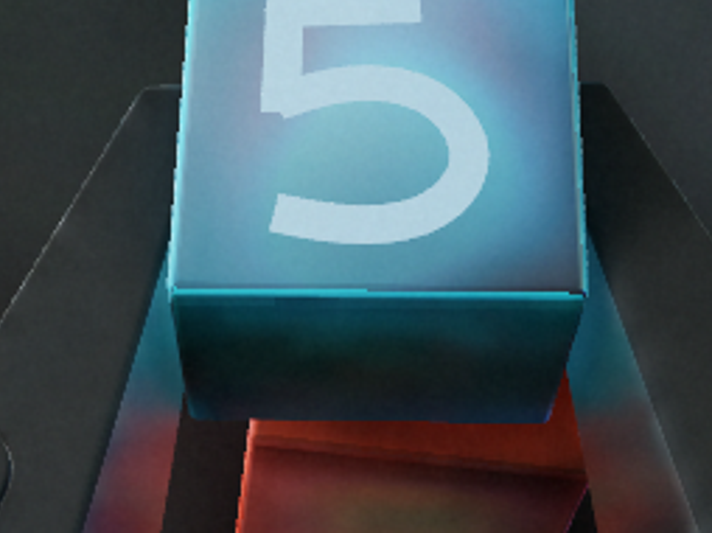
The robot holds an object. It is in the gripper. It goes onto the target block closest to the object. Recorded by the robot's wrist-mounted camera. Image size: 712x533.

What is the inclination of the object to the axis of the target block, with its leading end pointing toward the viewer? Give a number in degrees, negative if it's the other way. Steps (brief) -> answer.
If it were straight, the object would be seen about 27° from end-on
It's seen about 21° from end-on
Its tail end leans 27 - 21 = 6° toward the viewer, so its leading end points away from the viewer
Final answer: -6

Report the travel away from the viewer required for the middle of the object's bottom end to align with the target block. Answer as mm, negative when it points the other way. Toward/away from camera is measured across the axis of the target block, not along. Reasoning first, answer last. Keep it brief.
Leading end at (372, 249), target block at (432, 297)
Gap along the axis ≈ 8.6 mm
Pushed straight on, it lands at (363, 294)
Its miss has a component of 14.2 px toward the viewer
Scale that way ≈ 10.3 px/mm
Offset = 14.2 / 10.3 = 1.4 mm
Final answer: 1.4

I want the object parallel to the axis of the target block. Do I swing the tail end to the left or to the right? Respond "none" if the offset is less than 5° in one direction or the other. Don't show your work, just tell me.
none

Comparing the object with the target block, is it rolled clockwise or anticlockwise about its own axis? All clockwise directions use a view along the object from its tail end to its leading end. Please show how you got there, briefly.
Across its leading end, its midline runs from (200, 247) to (543, 252)
Matched to the target block, that would run from (201, 234) to (543, 264)
So it's rolled about 4° anticlockwise
Final answer: anticlockwise
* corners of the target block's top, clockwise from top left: (286, 131), (598, 169), (595, 482), (245, 442)
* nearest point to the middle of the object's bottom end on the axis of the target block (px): (444, 253)
